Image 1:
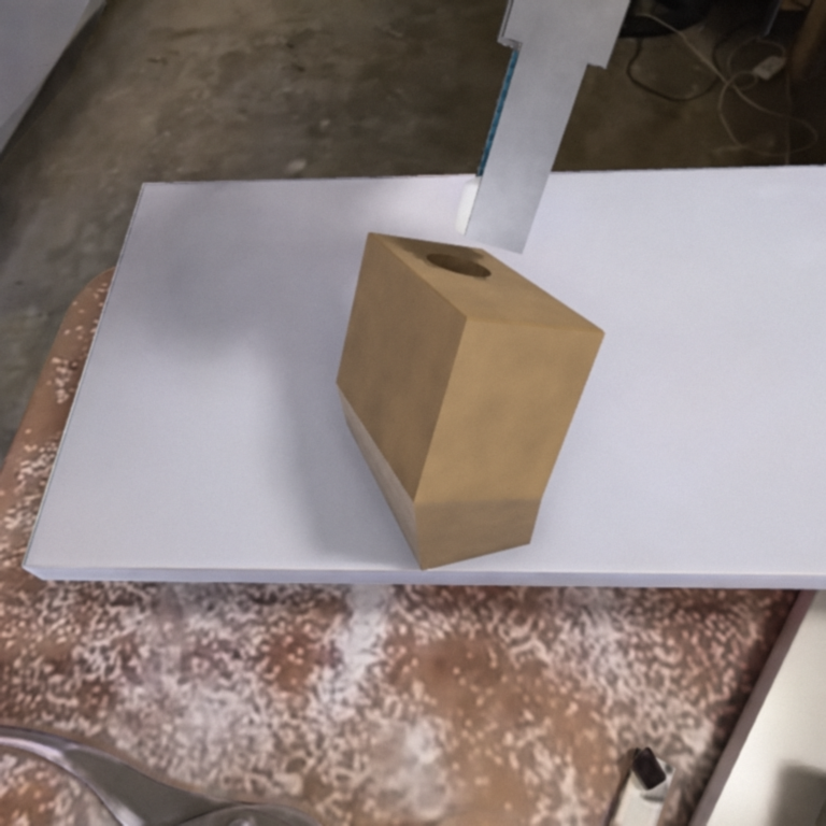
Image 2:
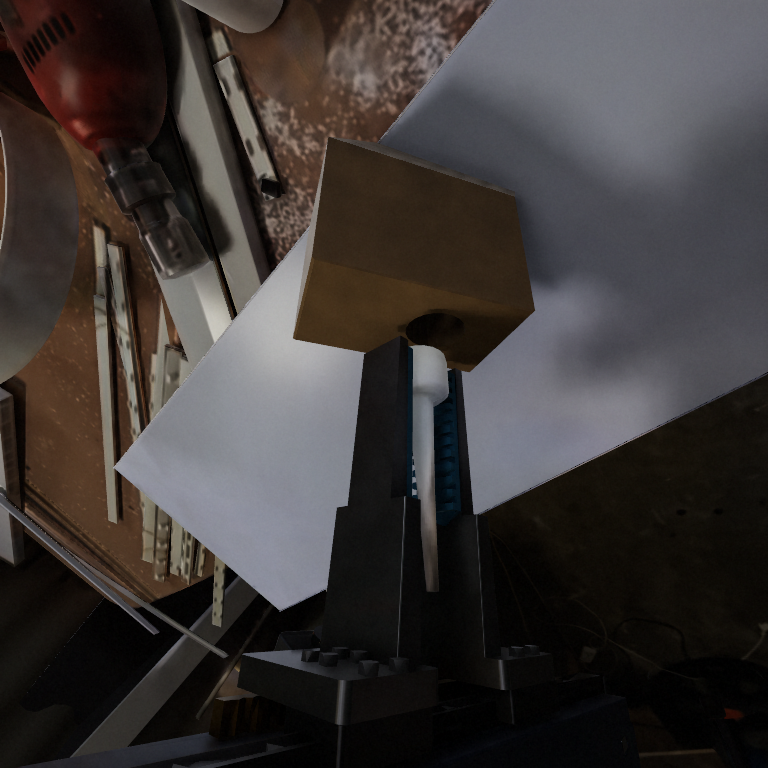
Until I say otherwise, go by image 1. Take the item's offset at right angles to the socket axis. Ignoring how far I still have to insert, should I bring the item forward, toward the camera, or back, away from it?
I should bring it back.
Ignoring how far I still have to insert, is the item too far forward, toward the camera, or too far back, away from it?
It's too far forward.
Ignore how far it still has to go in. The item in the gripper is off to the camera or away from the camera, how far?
To the camera, 3 mm.
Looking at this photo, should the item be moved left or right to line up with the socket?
It should be moved left.
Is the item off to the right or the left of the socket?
It's off to the right.
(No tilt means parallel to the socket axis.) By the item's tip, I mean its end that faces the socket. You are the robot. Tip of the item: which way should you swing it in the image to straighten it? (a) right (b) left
b
